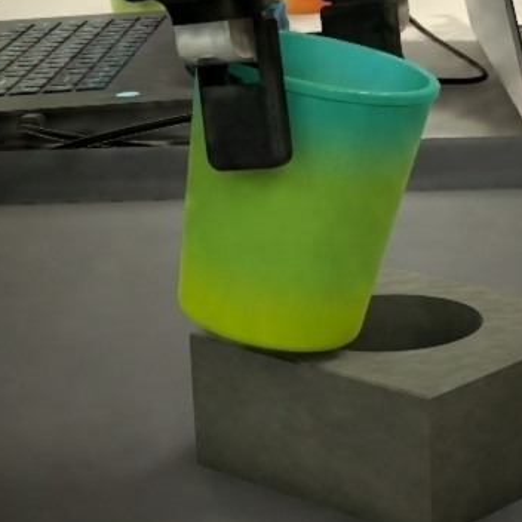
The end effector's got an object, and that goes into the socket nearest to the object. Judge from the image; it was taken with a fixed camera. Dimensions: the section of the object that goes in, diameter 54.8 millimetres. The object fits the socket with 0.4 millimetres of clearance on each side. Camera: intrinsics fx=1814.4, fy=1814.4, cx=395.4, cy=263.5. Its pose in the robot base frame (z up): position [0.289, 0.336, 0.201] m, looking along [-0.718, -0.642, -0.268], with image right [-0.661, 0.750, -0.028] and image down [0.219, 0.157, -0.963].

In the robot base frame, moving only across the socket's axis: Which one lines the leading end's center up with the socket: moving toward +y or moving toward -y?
+y

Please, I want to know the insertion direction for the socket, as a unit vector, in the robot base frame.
[0.00, 0.00, -1.00]

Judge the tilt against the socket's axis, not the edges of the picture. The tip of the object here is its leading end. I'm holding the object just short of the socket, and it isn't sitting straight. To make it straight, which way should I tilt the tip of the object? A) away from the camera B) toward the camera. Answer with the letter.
B

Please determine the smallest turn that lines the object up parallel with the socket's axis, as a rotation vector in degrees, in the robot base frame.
[11, 7, 0]

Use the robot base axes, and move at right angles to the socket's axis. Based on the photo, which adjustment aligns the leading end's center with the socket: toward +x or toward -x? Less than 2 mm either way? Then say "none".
-x

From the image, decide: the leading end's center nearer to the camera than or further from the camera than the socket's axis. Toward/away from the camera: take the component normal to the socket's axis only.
nearer

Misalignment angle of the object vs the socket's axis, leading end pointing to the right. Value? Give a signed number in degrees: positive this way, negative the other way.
-13

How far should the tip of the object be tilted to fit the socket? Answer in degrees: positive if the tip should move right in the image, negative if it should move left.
+13°

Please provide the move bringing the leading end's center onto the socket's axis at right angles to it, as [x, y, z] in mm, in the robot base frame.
[-34.5, 13.4, 0.0]
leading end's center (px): [268, 318]
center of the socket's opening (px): [386, 321]
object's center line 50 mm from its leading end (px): [301, 148]
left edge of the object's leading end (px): [178, 302]
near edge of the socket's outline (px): [391, 351]
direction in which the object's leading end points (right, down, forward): [-0.20, 0.93, 0.30]
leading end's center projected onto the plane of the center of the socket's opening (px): [269, 343]
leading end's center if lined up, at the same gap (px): [386, 298]
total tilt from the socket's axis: 13°
